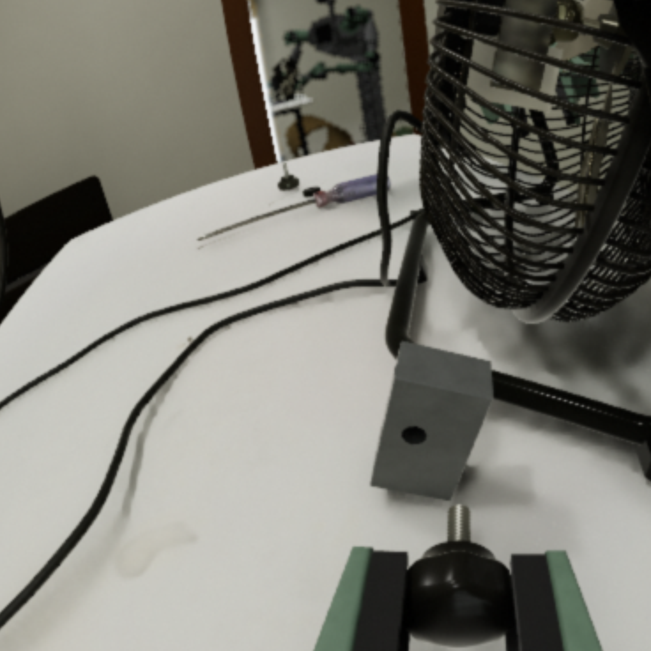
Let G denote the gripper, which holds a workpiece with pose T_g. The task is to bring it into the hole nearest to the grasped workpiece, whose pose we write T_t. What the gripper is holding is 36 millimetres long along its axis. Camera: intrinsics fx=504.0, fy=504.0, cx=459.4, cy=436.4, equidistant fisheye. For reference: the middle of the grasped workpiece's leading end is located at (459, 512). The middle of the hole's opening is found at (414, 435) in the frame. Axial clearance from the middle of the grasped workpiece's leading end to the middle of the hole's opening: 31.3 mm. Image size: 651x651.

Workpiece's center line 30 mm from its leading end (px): (457, 610)
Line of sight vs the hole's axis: 44°
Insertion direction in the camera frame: [0.01, -0.69, 0.73]
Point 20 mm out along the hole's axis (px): (408, 484)
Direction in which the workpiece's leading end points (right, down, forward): [0.01, -0.61, 0.79]
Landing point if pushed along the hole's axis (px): (460, 430)
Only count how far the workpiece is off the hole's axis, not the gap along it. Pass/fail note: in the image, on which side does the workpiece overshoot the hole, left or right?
Right
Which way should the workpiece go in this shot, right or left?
It should go left.
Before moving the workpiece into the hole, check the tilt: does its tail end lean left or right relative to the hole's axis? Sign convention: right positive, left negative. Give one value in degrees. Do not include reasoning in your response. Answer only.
0
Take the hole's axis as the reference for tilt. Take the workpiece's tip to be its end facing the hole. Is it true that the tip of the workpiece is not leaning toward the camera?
Yes
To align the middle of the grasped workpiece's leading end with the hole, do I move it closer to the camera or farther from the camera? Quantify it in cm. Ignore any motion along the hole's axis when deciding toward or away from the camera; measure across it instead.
Farther, 0.3 cm
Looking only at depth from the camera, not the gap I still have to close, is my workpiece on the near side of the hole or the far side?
It's on the near side.
